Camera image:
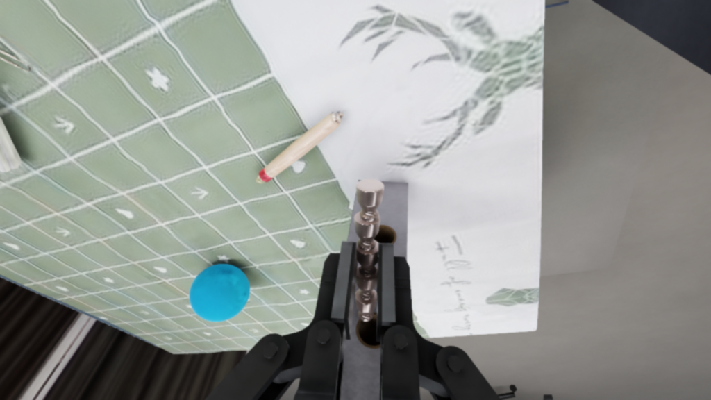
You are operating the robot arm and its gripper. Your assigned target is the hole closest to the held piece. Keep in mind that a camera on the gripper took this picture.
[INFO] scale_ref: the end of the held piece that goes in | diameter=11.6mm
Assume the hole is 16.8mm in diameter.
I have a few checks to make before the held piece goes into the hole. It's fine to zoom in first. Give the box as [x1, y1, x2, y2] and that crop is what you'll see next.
[320, 250, 430, 360]
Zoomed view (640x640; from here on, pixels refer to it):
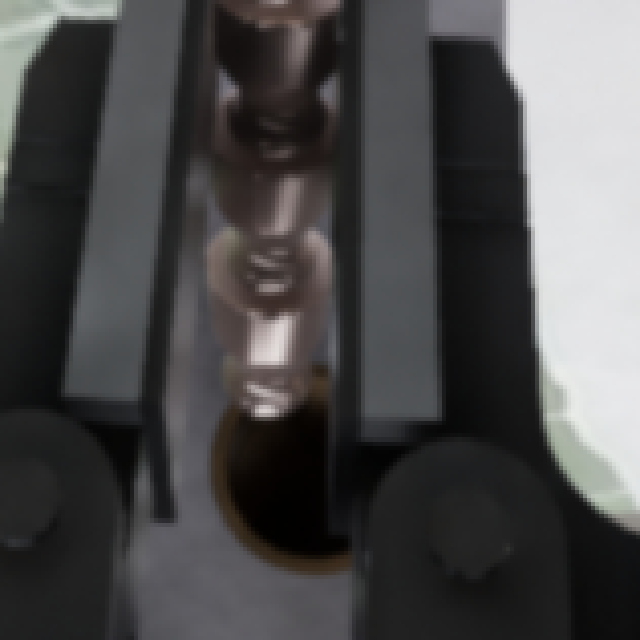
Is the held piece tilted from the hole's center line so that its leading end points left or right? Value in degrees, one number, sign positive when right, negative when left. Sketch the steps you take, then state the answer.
Leading end at (266,384)
30 mm back along its center line: (272,142)
If it were straight, that would be at (259,227)
The difference has a component of 14.7 px right
At about 12.13 px/mm, that's 14.7 / 12.13 = 1.2 mm
Its tail end leans asin(1.2 / 30) = 2° that way, so its leading end points left
Answer: -2
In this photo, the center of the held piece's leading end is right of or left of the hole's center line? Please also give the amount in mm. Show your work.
Leading end at (266,384), hole at (314,464)
Gap along the axis ≈ 8.6 mm
Pushed straight in, it lands at (268,422)
Its miss has a component of 44.5 px left
Scale that way ≈ 10.52 px/mm
Offset = 44.5 / 10.52 = 4.2 mm
Answer: 4.2 mm left
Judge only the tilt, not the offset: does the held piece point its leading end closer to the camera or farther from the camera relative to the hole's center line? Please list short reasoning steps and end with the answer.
Leading end at (266,384)
30 mm back along its center line: (272,142)
If it were straight, that would be at (259,227)
The difference has a component of 92.6 px farther from the camera
At about 10.96 px/mm, that's 92.6 / 10.96 = 8.4 mm
Its tail end leans asin(8.4 / 30) = 16° that way, so its leading end points closer to the camera
Answer: closer
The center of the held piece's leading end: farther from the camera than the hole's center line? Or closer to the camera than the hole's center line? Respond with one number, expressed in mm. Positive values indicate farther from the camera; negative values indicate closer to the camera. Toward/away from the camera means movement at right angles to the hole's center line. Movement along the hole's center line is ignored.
4.1
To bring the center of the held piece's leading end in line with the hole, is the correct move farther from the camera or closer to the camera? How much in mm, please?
4.1 mm closer
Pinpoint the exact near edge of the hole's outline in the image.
(317,558)
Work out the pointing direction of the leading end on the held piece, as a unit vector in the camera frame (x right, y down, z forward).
[0.00, 0.87, 0.50]
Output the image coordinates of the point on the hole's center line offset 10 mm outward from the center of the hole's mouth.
(314,421)
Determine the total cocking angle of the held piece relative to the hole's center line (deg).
17
